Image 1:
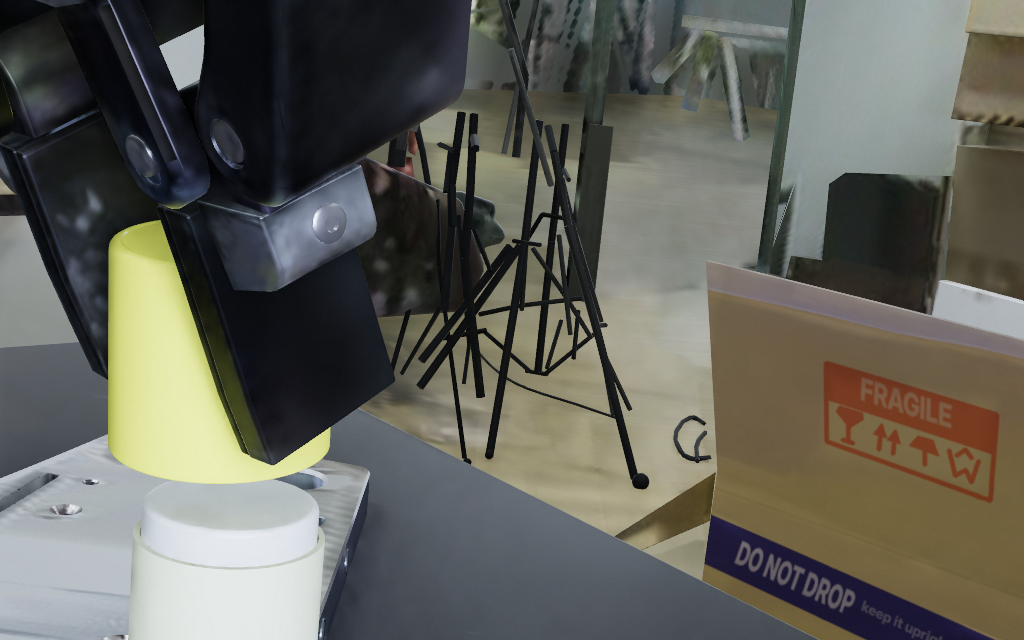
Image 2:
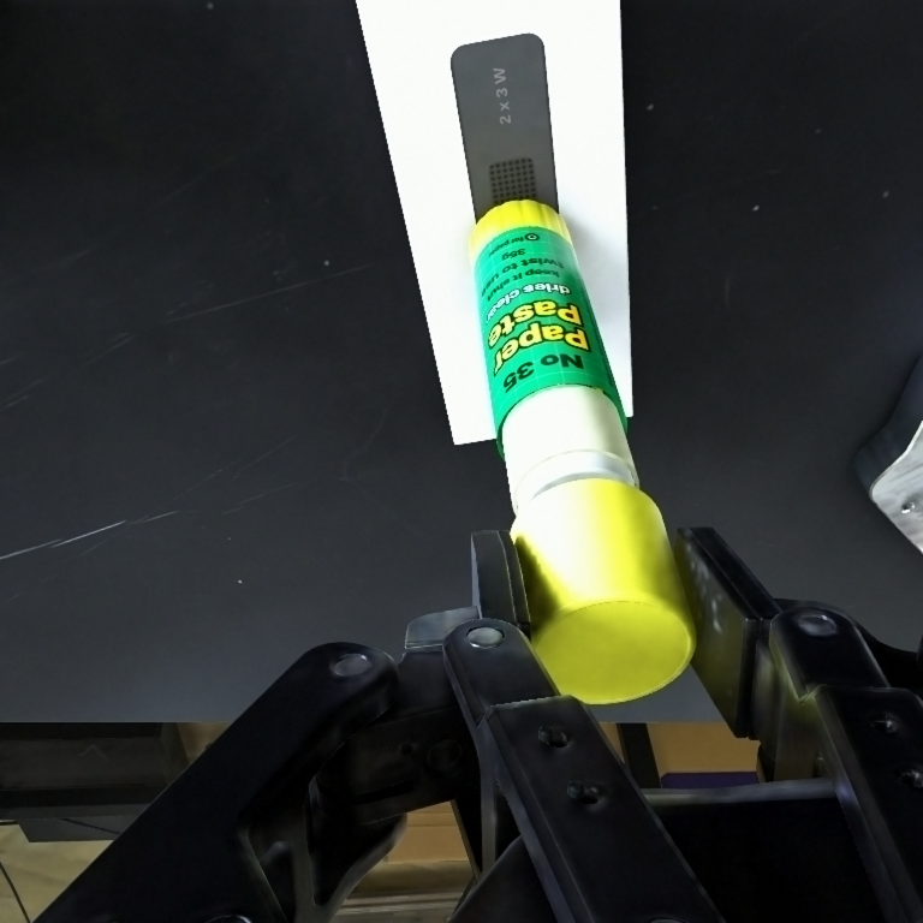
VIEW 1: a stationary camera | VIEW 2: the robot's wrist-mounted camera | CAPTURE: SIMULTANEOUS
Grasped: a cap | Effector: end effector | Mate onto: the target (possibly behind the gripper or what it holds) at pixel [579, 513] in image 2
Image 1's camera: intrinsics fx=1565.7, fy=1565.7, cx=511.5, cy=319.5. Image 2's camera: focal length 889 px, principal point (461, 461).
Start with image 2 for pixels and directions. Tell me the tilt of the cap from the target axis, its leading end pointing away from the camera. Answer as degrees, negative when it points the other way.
4
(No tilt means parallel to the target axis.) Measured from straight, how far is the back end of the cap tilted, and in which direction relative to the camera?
4°, toward the camera
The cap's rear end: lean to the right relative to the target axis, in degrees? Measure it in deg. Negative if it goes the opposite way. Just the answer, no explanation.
-1
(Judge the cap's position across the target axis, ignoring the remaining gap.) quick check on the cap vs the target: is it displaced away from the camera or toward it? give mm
toward the camera, 3 mm
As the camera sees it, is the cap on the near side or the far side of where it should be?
the near side
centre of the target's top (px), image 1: (232, 500)
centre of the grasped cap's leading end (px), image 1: (220, 442)
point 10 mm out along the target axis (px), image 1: (236, 433)
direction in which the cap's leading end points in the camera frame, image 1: [-0.07, 0.96, 0.28]
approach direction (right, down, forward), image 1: [-0.10, 0.97, 0.22]
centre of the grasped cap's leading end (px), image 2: (585, 536)
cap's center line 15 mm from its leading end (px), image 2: (597, 593)
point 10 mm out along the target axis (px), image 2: (587, 549)
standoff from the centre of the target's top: 9 mm
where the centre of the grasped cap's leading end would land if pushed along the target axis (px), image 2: (578, 503)
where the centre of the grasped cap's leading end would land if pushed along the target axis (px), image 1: (216, 505)
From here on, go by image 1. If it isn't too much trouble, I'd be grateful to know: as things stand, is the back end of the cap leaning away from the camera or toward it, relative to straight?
Toward
